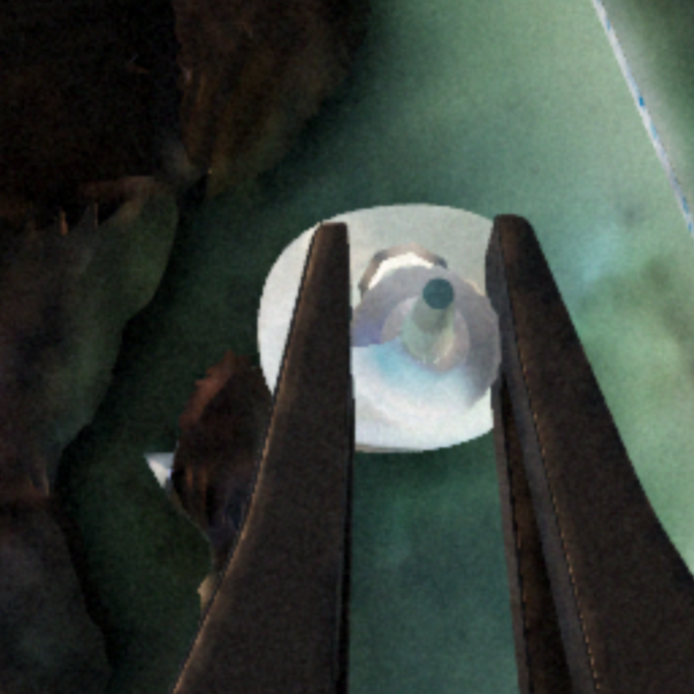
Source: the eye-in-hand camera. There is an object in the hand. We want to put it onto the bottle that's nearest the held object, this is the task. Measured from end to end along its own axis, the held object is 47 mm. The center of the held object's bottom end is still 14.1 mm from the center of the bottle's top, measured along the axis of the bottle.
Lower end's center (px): (422, 350)
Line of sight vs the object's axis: 5 deg
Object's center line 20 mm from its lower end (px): (427, 332)
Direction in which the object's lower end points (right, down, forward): [-0.01, 0.32, 0.95]
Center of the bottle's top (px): (406, 290)
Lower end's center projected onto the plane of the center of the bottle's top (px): (419, 360)
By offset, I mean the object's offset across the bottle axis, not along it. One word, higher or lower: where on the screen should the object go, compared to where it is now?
higher
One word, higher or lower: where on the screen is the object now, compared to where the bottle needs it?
lower
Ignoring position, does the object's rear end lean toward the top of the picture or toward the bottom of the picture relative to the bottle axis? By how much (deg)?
0 deg
